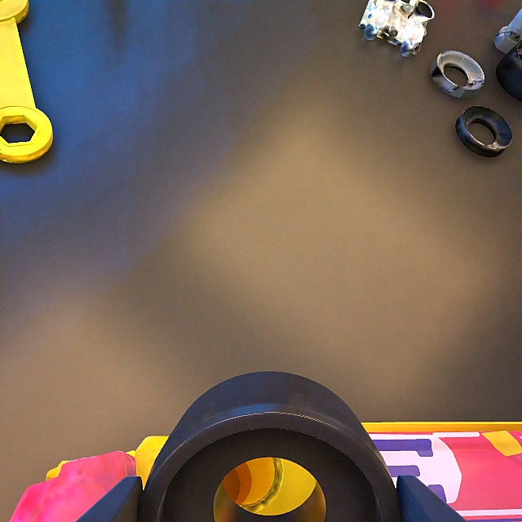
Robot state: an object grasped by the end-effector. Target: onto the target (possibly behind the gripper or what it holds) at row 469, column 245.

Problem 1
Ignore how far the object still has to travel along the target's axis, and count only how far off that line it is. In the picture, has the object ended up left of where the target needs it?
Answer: No
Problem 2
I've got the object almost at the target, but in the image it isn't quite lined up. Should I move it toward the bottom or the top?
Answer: top
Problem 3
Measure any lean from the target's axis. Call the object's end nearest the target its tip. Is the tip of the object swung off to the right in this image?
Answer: Yes.
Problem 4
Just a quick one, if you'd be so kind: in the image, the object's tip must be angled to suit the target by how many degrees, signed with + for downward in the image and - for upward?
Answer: +36°
